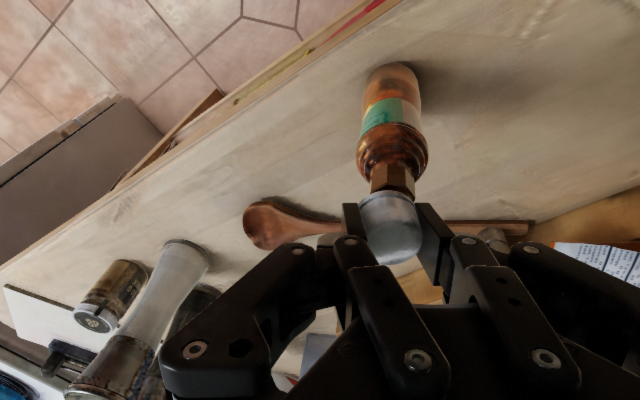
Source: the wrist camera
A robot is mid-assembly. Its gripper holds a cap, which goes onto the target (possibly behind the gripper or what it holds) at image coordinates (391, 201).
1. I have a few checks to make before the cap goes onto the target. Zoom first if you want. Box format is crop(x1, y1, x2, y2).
crop(340, 140, 480, 280)
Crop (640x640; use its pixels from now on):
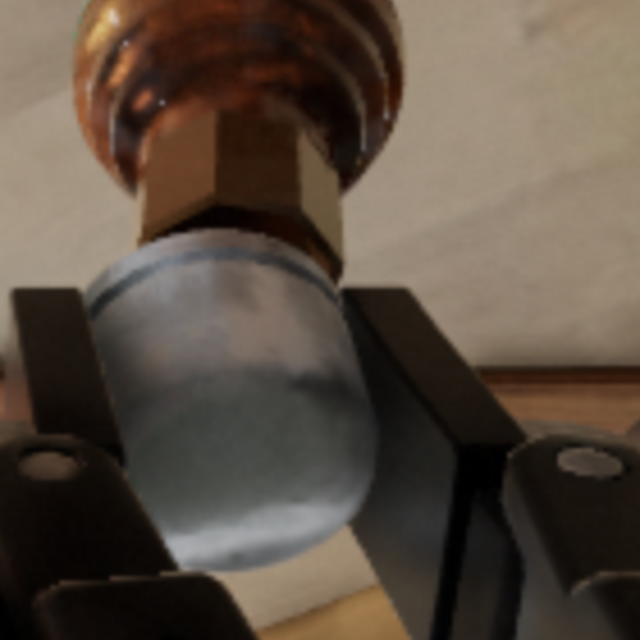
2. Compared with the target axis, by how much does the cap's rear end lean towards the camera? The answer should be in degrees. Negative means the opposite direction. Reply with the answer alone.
2
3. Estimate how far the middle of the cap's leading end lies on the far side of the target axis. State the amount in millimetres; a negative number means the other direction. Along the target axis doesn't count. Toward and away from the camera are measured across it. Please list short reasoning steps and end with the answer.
Leading end at (202, 345), target at (233, 279)
Gap along the axis ≈ 15.4 mm
Pushed straight on, it lands at (205, 253)
Its miss has a component of 25.2 px towards the camera
Scale that way ≈ 7.01 px/mm
Offset = 25.2 / 7.01 = 3.6 mm
Final answer: -3.6
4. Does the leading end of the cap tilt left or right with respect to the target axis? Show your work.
Leading end at (202, 345)
20 mm back along its center line: (235, 477)
If it were straight, that would be at (197, 484)
The difference has a component of 37.4 px right
At about 10.8 px/mm, that's 37.4 / 10.8 = 3.5 mm
Its rear end leans asin(3.5 / 20) = 10° that way, so its leading end points left
Final answer: Left
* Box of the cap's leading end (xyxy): [60, 228, 345, 450]
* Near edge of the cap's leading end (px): (203, 228)
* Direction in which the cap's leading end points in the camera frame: [-0.01, -0.59, 0.81]
